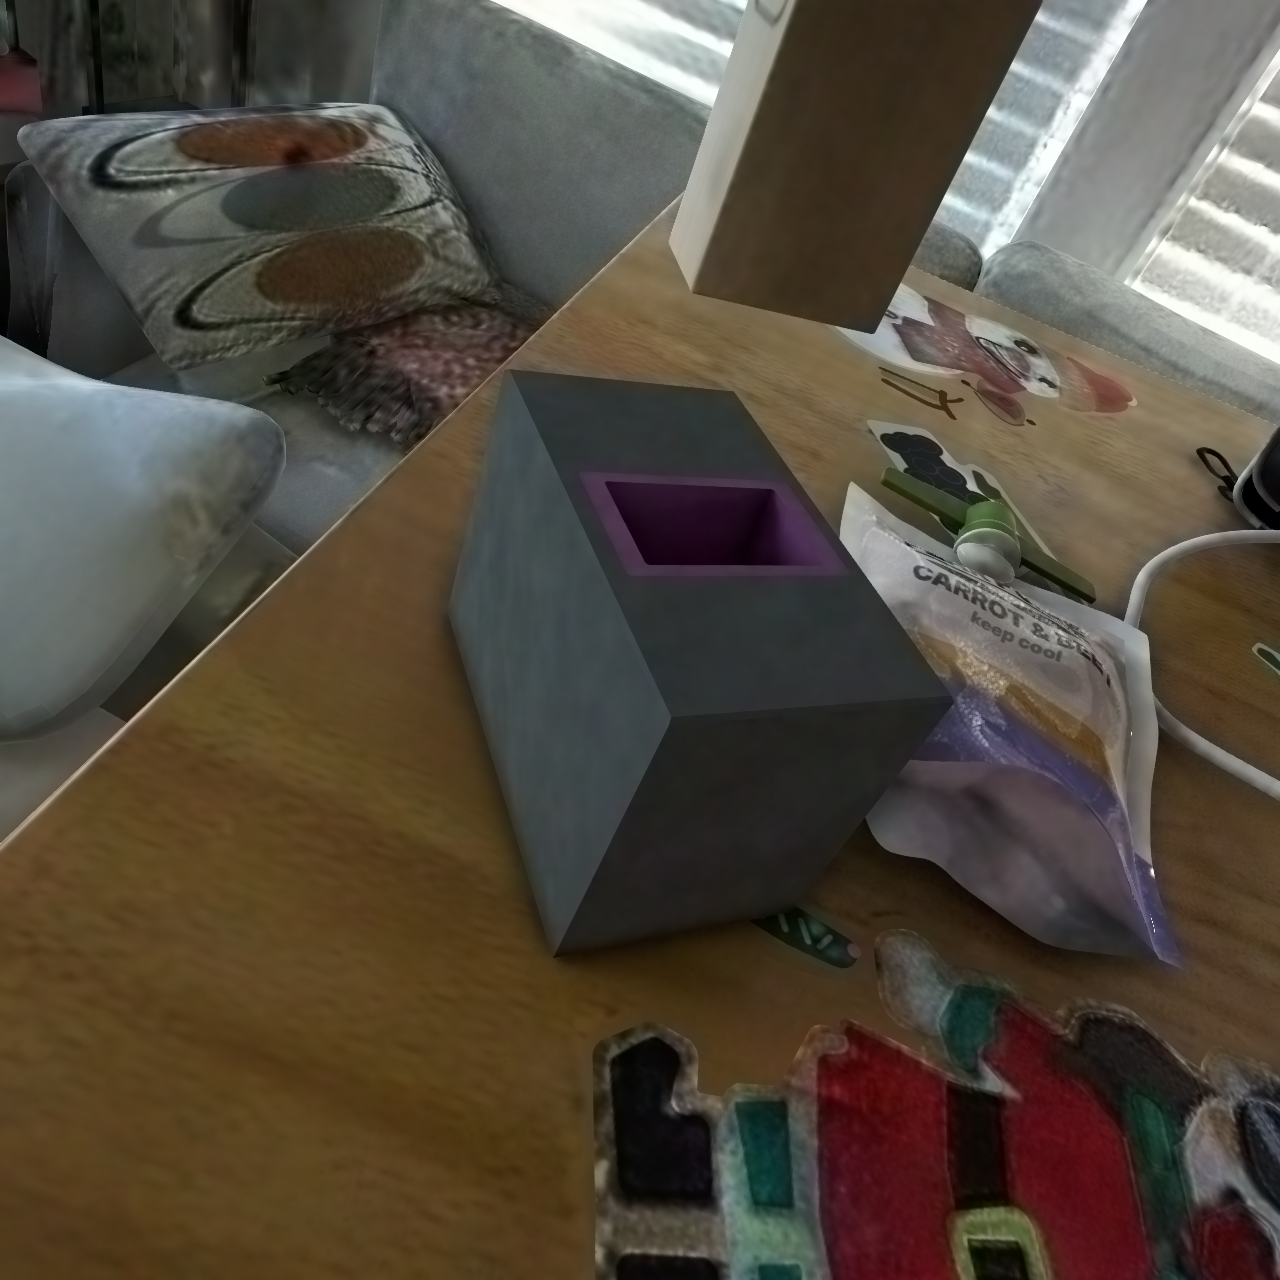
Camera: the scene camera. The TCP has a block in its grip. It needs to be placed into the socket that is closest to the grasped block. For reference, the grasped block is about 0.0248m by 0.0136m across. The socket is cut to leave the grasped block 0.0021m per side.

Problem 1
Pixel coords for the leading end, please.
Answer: [770, 289]
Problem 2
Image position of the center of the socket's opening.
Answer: [715, 523]
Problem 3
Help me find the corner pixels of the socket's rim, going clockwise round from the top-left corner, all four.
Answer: [603, 481], [773, 489], [825, 565], [646, 564]
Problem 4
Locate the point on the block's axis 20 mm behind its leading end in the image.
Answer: [841, 120]
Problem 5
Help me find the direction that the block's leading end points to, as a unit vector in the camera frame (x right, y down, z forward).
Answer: [-0.30, 0.70, 0.65]
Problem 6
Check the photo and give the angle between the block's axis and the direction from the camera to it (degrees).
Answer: 71
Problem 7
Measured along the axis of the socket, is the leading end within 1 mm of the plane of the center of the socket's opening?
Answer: no
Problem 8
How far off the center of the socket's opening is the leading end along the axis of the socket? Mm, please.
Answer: 32 mm
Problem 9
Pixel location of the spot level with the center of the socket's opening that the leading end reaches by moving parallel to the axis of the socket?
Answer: [684, 497]
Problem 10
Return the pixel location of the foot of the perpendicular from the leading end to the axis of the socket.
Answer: [809, 316]
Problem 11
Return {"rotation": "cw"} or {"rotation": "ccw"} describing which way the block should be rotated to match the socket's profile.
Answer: {"rotation": "ccw"}
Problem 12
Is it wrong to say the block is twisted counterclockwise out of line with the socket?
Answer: Yes
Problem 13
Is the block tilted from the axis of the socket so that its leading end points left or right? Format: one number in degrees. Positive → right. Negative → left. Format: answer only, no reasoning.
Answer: 0
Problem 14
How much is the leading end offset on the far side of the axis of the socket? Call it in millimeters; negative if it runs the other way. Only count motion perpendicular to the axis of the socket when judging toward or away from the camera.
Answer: 3
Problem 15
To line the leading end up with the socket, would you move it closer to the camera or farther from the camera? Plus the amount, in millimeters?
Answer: 3 mm closer
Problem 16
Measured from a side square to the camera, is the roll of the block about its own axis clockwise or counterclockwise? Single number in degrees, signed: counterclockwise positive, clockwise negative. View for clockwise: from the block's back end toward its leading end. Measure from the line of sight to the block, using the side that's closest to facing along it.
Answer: 25
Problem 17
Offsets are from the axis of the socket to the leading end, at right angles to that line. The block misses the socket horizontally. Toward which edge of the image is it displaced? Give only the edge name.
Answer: left
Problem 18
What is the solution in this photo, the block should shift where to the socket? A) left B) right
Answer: B
